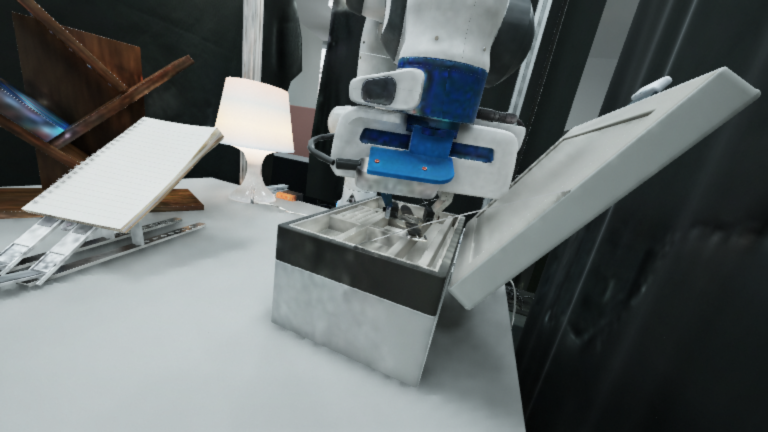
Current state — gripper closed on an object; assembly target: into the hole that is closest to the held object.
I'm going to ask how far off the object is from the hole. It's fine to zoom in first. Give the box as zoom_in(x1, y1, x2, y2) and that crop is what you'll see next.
zoom_in(340, 160, 470, 290)
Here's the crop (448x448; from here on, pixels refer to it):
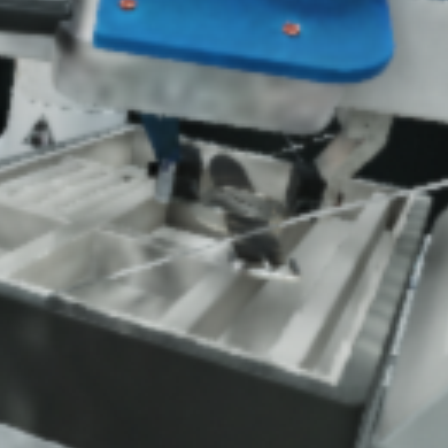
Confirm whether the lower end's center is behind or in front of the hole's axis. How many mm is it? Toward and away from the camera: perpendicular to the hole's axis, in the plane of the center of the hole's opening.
Unclear from this view: probably between 11.0 mm in front and 9.0 mm behind. I'd look again from closer, or from another side.
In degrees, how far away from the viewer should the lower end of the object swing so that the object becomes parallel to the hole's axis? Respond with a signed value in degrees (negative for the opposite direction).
-1
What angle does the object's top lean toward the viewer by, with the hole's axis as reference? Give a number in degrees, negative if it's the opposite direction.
1
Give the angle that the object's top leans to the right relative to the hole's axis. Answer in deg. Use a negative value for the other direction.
-1
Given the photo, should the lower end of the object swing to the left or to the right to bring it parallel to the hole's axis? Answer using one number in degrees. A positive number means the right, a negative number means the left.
-1
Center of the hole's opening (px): (195, 216)
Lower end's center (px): (237, 222)
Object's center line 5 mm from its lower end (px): (240, 208)
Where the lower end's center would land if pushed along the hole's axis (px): (236, 229)
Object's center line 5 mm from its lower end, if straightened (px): (240, 208)
